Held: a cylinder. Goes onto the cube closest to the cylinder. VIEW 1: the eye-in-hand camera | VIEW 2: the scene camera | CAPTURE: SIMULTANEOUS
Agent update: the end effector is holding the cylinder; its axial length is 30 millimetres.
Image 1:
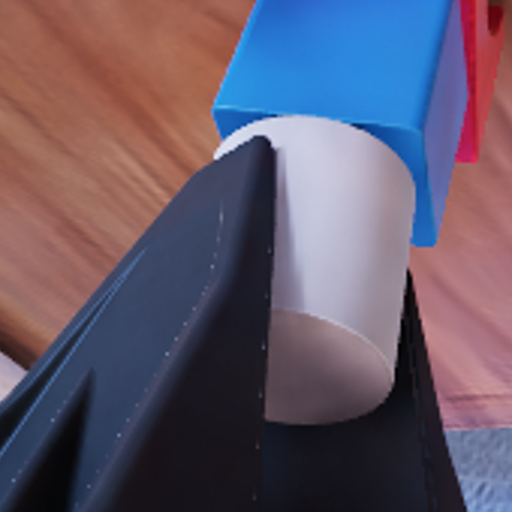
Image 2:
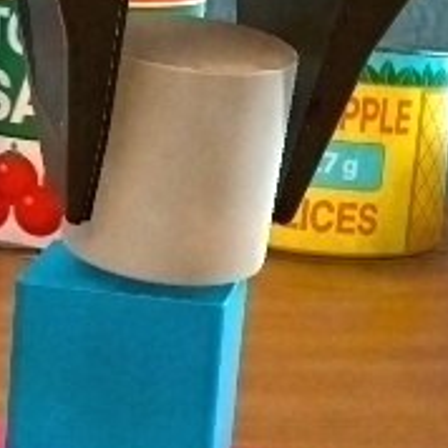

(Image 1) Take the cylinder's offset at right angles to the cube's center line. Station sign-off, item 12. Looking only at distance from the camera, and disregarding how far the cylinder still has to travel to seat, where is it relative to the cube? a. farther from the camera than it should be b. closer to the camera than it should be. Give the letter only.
b
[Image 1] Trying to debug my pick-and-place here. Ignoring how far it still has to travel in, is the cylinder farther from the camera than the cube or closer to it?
Closer
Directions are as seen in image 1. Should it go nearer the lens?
No
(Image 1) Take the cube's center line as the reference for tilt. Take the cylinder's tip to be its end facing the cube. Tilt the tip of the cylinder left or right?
Right
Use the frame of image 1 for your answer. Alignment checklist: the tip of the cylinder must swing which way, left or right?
right
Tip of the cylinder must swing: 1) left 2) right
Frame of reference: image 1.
2
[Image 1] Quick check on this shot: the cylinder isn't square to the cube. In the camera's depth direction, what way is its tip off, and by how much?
Away from the camera, 6°
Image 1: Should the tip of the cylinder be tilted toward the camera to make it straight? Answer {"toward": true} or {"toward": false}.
{"toward": true}
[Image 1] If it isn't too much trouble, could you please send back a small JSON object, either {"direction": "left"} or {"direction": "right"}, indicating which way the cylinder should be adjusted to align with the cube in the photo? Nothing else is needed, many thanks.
{"direction": "right"}
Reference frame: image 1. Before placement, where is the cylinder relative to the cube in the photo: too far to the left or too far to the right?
It's too far to the left.
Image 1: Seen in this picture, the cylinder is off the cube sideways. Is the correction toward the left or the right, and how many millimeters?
Toward the right, 1.9 mm
